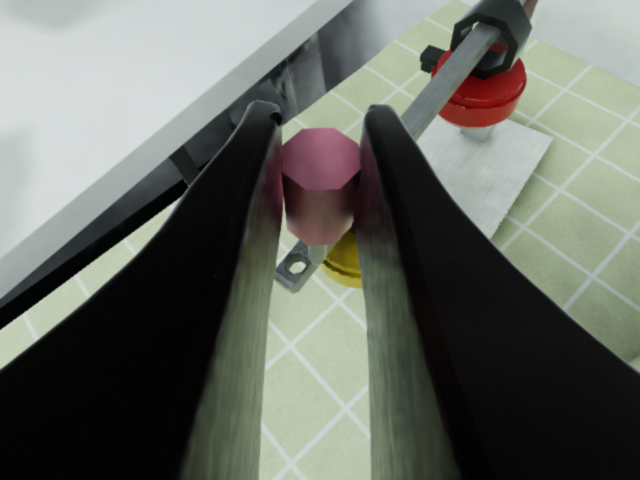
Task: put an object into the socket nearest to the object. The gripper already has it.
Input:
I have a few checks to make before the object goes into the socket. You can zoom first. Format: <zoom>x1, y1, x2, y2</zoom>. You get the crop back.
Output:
<zoom>280, 170, 400, 290</zoom>
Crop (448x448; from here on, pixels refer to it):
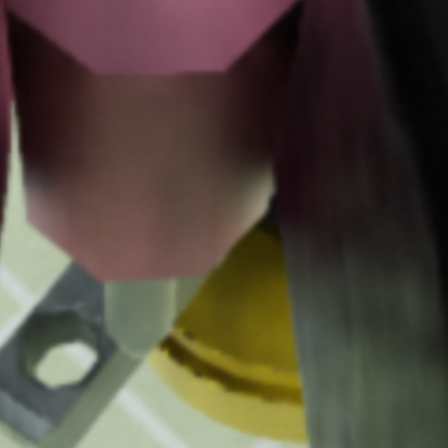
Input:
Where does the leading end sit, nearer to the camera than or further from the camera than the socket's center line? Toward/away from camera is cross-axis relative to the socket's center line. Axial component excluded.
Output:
Nearer
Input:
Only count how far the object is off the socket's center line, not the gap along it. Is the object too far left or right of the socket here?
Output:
right
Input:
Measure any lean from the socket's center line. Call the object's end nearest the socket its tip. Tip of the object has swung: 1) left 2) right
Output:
1
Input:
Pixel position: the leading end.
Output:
(137,346)
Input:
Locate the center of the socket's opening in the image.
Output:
(59,348)
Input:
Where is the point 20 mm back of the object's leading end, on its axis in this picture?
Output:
(142,222)
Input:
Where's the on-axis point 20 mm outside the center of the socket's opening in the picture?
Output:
(14,242)
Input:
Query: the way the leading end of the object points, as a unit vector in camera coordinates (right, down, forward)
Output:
[-0.02, 0.47, 0.88]
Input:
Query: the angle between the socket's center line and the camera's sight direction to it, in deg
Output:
25.6
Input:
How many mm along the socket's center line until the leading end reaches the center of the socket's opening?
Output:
11 mm
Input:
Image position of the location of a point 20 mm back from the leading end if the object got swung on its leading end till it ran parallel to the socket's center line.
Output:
(101,227)
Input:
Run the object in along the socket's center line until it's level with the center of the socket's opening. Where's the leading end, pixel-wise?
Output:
(152,395)
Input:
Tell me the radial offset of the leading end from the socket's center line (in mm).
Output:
10
